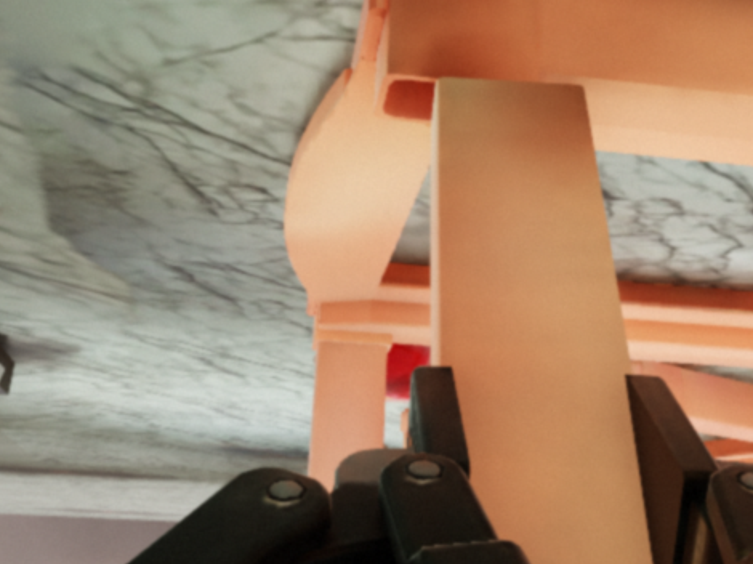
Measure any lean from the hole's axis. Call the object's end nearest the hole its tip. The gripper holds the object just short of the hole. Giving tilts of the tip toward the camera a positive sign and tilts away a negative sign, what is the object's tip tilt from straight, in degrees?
-19.0°
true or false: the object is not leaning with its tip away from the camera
false
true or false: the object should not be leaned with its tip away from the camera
true
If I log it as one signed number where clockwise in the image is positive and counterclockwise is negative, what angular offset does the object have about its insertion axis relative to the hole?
-6.1°
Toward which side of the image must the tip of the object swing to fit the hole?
Right
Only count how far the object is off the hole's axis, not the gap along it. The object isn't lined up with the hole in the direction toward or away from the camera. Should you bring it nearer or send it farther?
Farther
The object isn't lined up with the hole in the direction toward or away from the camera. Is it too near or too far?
Too near
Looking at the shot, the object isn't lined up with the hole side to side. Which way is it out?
Right
